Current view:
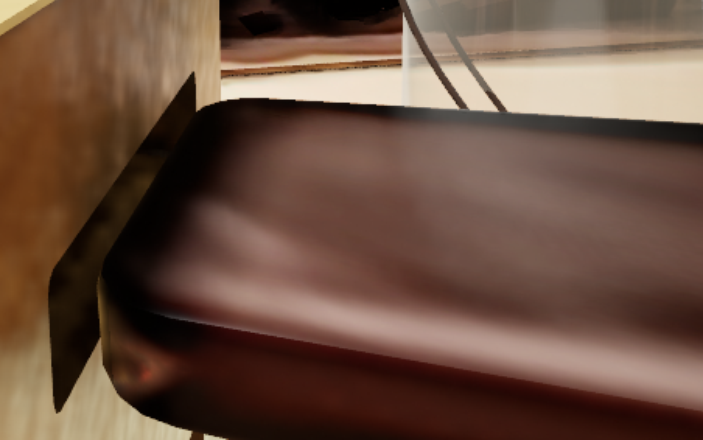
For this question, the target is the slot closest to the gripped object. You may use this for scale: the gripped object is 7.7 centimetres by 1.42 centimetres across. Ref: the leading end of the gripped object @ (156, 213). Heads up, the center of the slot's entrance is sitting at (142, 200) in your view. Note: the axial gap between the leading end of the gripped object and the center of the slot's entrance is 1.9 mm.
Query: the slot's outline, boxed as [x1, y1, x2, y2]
[46, 67, 197, 423]

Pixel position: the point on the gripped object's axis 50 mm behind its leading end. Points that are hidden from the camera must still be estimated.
(552, 261)

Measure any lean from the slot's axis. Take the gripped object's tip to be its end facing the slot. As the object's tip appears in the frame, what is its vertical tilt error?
Tip tilted down

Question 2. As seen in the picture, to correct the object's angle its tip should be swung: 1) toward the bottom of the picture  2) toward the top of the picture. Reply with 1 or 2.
2

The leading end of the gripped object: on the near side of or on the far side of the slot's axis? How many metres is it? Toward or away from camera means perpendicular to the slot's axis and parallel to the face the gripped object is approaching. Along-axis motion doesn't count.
Far side, 0.0014 m

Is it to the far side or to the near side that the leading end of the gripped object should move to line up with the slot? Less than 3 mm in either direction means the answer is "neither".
neither

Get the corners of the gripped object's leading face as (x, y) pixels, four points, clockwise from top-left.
(196, 101), (200, 173), (94, 381), (86, 275)

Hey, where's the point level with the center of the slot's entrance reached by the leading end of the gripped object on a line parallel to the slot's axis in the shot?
(144, 211)

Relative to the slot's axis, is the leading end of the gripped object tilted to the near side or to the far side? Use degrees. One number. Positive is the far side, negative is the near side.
1
